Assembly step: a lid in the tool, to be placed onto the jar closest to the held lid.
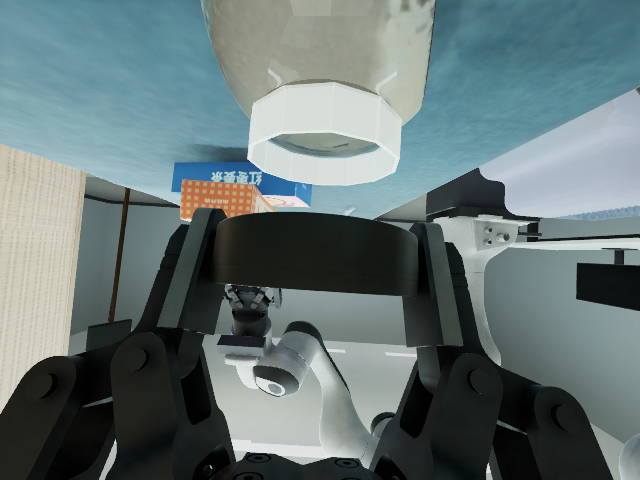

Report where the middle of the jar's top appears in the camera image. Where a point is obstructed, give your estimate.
[322, 165]

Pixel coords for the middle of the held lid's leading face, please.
[317, 239]

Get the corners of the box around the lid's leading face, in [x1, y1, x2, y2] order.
[217, 210, 417, 253]

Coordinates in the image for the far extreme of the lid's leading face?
[316, 252]

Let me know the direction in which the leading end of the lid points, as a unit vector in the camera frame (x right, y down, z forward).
[0.07, -0.98, 0.19]

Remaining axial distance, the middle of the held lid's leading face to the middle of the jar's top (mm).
29.9 mm

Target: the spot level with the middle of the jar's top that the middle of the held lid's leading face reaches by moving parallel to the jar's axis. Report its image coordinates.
[322, 155]

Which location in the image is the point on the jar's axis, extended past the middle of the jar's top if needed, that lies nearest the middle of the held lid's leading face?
[317, 241]

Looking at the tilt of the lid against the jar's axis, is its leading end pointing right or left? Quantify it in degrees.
right, 0.3 deg

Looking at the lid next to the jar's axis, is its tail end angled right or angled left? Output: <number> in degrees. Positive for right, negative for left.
-0.3

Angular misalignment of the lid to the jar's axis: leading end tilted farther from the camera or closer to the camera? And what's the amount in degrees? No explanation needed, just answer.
farther, 8.3 deg

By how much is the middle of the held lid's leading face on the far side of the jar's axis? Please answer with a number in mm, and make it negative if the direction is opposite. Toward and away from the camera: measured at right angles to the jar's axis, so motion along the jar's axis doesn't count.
-10.5
